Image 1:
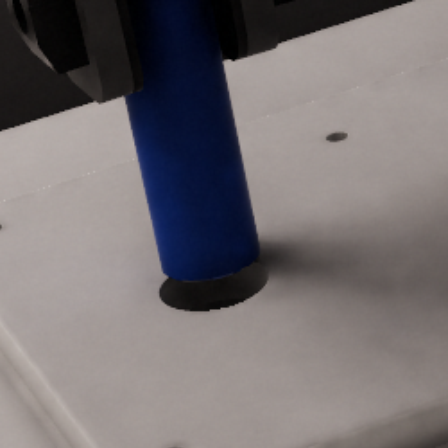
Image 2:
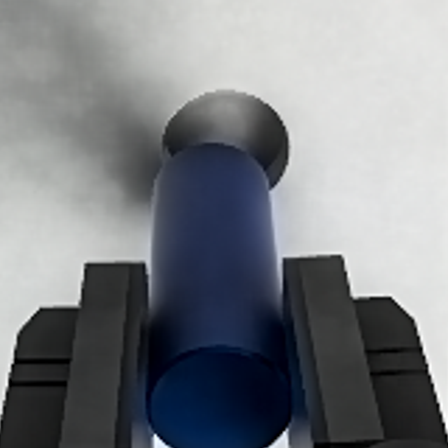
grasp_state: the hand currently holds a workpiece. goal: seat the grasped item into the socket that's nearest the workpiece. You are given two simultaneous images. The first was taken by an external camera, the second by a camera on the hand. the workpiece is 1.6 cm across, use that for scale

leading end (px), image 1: (211, 261)
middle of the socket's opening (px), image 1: (213, 283)
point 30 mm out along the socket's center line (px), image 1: (180, 109)
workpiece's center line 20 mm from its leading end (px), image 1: (187, 144)
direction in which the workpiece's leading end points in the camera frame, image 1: [0.21, 0.88, 0.43]
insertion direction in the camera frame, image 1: [0.19, 0.85, 0.48]
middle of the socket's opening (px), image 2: (225, 150)
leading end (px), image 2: (211, 193)
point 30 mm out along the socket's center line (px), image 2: (231, 250)
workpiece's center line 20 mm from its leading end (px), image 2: (214, 269)
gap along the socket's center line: 1 mm
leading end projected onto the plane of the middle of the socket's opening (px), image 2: (211, 191)
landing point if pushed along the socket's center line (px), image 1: (212, 265)
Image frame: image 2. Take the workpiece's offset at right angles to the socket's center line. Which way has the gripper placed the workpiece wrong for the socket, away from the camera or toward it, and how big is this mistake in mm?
Away from the camera, 6 mm.
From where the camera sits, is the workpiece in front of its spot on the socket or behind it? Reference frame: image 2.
behind
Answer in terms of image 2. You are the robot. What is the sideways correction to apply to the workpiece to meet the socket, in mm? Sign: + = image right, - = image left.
+2 mm
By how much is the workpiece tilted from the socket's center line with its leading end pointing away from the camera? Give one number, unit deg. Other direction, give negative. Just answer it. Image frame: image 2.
-3.8
